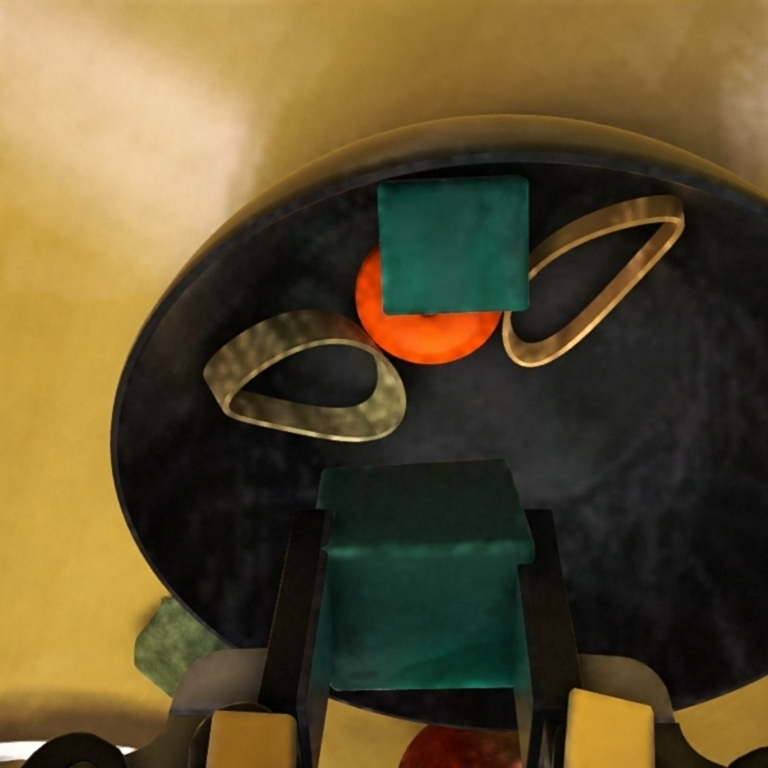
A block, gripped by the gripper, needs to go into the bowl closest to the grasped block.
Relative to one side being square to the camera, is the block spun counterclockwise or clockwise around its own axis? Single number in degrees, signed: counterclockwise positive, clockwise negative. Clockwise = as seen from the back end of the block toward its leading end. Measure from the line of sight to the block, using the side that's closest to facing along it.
10
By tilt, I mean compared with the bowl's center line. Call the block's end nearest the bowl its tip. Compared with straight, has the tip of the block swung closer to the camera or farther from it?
farther
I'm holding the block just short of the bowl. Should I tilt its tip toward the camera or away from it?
Toward the camera.
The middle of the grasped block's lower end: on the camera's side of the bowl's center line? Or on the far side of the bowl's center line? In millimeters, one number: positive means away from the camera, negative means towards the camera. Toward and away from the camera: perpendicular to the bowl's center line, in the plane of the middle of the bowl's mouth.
-12.8
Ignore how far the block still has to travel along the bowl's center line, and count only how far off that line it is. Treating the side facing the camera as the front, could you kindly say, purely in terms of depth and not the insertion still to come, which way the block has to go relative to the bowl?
Toward the back
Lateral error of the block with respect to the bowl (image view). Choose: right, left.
Left
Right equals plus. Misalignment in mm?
-15.9 mm
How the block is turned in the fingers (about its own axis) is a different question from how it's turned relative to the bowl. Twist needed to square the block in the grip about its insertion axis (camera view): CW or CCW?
CW
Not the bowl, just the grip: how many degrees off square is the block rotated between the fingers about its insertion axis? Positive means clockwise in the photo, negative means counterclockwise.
-5°
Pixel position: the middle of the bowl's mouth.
(496, 525)
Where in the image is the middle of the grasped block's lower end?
(419, 526)
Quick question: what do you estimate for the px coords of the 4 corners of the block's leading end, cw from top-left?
(318, 465), (508, 455), (516, 583), (339, 590)
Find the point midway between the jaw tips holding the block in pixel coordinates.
(421, 546)
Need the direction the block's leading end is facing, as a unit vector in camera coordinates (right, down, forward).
[0.09, -0.42, 0.90]
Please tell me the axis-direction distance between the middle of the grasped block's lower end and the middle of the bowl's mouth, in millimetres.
12.4 mm
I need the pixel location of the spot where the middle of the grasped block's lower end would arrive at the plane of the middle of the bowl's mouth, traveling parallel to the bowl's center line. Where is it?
(422, 481)
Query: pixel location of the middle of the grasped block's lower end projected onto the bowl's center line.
(497, 570)
